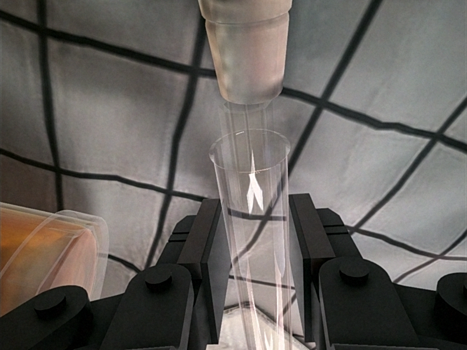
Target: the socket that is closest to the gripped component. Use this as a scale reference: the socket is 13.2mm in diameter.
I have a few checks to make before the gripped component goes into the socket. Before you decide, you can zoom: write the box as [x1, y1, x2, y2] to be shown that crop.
[160, 50, 340, 230]
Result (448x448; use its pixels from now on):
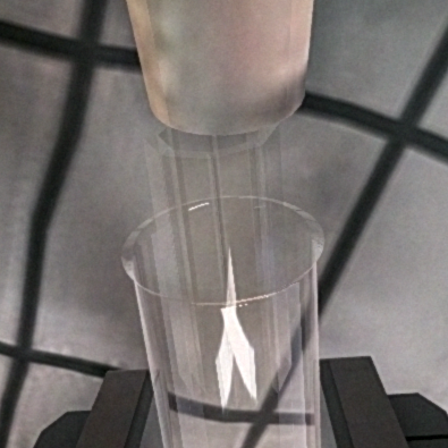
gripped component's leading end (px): (210, 130)
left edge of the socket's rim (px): (157, 106)
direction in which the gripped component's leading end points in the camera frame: [-0.11, -0.81, -0.57]
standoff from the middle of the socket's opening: 1.4 mm
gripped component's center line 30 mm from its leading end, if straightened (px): (229, 359)
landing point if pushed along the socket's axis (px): (209, 116)
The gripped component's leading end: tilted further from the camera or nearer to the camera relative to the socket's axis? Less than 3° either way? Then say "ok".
further
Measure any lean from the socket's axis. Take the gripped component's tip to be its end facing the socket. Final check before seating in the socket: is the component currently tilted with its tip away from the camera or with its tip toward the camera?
It is tilted with its tip 5° away from the camera.
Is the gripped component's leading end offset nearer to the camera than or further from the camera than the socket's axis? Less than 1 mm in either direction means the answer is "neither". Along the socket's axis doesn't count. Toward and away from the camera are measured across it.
nearer
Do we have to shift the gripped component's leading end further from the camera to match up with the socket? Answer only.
yes
